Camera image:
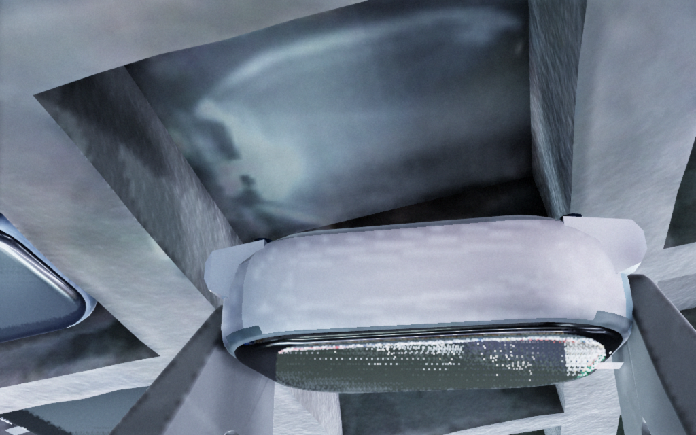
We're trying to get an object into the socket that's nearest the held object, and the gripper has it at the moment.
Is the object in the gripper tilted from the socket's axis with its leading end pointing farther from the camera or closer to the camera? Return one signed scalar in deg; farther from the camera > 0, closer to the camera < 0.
-14
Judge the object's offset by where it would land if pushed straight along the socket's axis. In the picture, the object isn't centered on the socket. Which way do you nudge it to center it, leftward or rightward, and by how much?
Leftward, 6.6 mm
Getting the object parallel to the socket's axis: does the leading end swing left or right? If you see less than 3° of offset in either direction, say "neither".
left
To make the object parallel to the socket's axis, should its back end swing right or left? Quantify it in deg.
right, 7°
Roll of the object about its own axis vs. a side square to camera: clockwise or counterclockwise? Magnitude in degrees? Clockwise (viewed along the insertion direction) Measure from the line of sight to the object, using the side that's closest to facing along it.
counterclockwise, 4°
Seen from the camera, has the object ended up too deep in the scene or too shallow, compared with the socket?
Too deep
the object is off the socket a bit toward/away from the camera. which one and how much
away, 4.0 mm
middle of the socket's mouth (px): [359, 201]
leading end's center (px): [419, 261]
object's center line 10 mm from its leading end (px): [423, 337]
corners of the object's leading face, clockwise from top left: [237, 225], [595, 196], [557, 288], [306, 303]
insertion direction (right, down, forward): [-0.09, -0.78, 0.62]
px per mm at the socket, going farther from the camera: 4.7
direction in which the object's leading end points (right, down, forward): [0.00, -0.91, 0.41]
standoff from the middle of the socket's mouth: 8.6 mm
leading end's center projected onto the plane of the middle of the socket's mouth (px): [409, 211]
